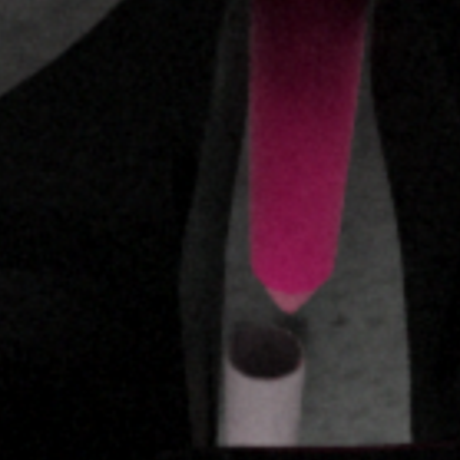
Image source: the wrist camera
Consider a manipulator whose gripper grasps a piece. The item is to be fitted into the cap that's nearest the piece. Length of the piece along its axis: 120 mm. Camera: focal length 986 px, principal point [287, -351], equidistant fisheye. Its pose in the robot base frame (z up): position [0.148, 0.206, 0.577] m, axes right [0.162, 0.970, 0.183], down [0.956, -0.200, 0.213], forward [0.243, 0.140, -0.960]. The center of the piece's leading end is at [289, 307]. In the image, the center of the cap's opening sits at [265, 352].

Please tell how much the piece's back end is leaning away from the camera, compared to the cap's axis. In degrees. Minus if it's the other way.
-15
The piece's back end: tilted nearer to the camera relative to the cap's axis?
yes
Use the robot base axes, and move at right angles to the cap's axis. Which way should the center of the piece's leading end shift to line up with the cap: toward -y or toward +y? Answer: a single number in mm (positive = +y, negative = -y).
-5.1
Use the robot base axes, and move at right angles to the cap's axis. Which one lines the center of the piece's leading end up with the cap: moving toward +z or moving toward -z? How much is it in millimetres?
+z, 3.9 mm
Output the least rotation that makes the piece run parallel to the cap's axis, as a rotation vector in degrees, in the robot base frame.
[-3, -14, -3]
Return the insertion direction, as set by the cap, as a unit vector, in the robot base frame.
[0.98, -0.20, 0.00]
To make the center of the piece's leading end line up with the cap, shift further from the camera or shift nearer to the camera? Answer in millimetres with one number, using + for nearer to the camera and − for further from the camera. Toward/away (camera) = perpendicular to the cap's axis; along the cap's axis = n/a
4.9
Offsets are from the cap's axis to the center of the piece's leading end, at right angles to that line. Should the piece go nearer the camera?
Yes
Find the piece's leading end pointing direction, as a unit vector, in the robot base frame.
[0.96, -0.14, -0.25]
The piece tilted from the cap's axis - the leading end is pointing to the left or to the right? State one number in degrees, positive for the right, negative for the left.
0
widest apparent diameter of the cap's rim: 71 px
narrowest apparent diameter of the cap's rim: 52 px
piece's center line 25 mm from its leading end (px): [292, 252]
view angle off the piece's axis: 25 degrees
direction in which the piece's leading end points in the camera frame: [-0.03, 0.89, 0.45]
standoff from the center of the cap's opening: 10.0 mm
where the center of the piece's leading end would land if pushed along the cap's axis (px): [287, 335]
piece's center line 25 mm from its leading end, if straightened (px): [294, 226]
